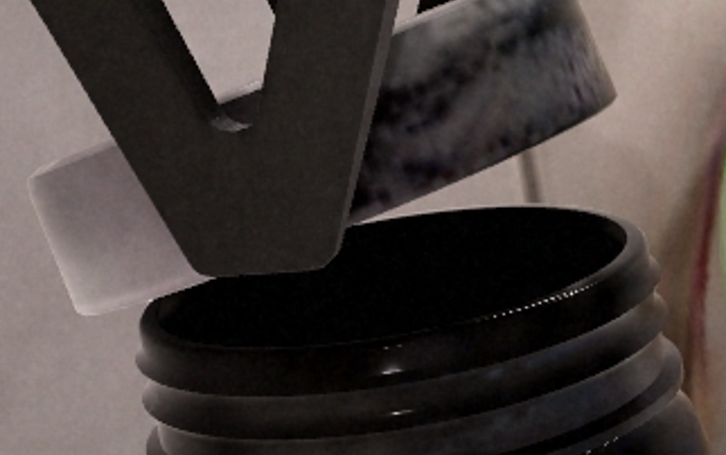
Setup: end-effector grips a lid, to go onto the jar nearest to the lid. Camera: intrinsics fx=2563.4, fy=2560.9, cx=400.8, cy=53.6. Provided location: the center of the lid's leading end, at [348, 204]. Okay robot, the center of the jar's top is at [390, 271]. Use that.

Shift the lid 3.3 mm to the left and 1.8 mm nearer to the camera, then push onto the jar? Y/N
No. That move goes the wrong way. Swing the lid's top 12° to the right and 8° nearer to the camera, pivoting on its bottom. Shift the lid 3.3 mm to the right and 1.8 mm nearer to the camera. Then push it straight on.
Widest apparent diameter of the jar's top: 518 px
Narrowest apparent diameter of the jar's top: 124 px
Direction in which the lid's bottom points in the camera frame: [0.37, 0.93, 0.02]
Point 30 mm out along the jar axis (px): [344, 8]
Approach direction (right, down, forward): [0.17, 0.97, 0.16]
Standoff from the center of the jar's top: 8.0 mm
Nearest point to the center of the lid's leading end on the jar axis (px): [378, 203]
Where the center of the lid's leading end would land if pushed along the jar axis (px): [361, 273]
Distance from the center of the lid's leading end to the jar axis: 3.7 mm
